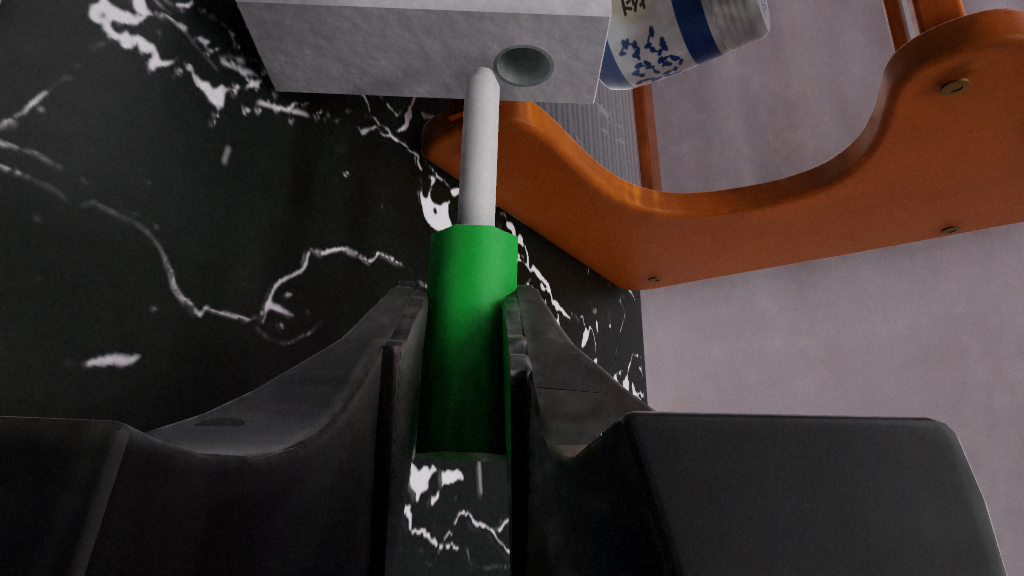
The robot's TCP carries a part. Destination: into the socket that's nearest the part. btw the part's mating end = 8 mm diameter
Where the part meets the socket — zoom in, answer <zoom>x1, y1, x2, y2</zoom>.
<zoom>410, 0, 640, 230</zoom>
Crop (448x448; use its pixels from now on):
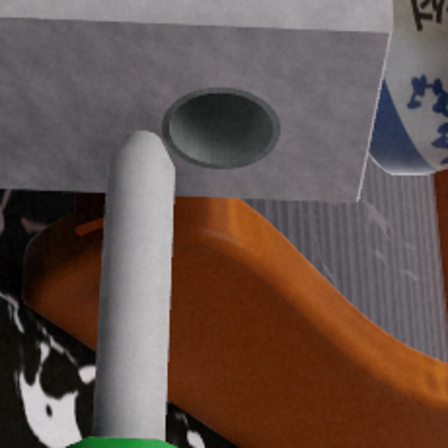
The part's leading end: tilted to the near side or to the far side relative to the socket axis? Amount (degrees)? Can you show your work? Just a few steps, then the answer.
If it were straight, the part would be seen about 49° from end-on
It's seen about 54° from end-on
Its rear end leans 54 - 49 = 5° to the far side, so its leading end points to the near side
Answer: Near side, 5°
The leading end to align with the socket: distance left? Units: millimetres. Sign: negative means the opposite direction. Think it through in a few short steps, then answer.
Leading end at (142, 140), socket at (221, 129)
Gap along the axis ≈ 6.5 mm
Pushed straight in, it lands at (145, 98)
Its miss has a component of 77.5 px left
Scale that way ≈ 8.16 px/mm
Offset = 77.5 / 8.16 = 9.5 mm
Answer: -9.5
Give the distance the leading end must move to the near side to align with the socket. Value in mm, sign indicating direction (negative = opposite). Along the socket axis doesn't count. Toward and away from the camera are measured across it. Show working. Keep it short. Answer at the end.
Leading end at (142, 140), socket at (221, 129)
Gap along the axis ≈ 6.5 mm
Pushed straight in, it lands at (145, 98)
Its miss has a component of 26.7 px to the near side
Scale that way ≈ 5.73 px/mm
Offset = 26.7 / 5.73 = 4.7 mm
Answer: -4.7
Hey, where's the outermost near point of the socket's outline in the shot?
(224, 92)
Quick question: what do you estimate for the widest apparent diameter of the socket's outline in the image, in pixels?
104 px
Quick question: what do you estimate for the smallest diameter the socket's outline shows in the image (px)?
72 px
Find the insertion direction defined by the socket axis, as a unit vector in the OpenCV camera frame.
[0.04, -0.92, 0.40]
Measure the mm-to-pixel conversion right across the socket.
8.0
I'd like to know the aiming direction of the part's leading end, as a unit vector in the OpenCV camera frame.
[0.03, -0.95, 0.33]
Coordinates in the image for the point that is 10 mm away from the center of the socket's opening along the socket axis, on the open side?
(218, 194)
